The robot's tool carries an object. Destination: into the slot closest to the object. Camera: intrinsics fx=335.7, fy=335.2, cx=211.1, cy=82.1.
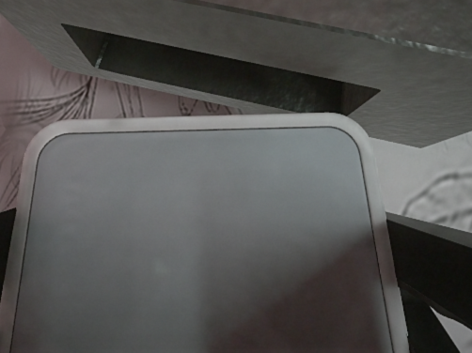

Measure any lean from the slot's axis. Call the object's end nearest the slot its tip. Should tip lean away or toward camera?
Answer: away
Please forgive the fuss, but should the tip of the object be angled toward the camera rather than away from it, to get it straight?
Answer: No
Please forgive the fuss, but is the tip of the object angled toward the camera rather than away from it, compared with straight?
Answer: Yes
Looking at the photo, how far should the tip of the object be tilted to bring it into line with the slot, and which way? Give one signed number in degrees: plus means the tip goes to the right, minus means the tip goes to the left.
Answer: 15°
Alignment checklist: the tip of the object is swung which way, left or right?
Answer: left
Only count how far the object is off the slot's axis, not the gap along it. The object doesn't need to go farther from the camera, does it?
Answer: No, it doesn't.
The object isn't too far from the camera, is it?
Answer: Yes, it is.
